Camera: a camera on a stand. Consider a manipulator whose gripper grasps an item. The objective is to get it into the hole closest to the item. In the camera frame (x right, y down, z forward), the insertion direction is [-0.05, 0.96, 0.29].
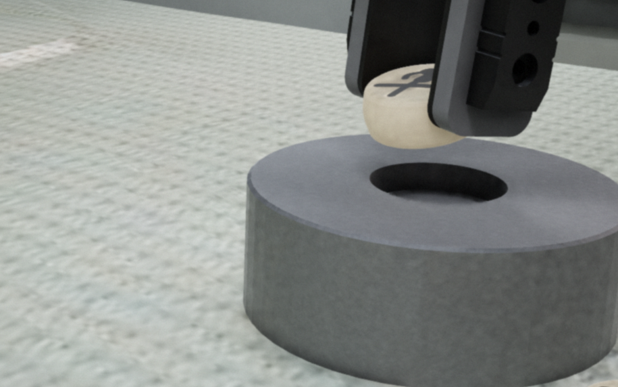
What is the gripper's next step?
Swing the item's top 9.7° to the right and 7.9° further from the camera, pivoting on its bottom. Shift the item 3.7 mm to the right and 2.8 mm further from the camera. Then slide it straight in.
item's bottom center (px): (425, 129)
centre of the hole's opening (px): (438, 182)
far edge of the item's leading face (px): (425, 108)
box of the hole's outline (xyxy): [369, 162, 507, 203]
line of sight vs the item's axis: 68.3°
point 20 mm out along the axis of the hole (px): (445, 91)
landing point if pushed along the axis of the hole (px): (420, 184)
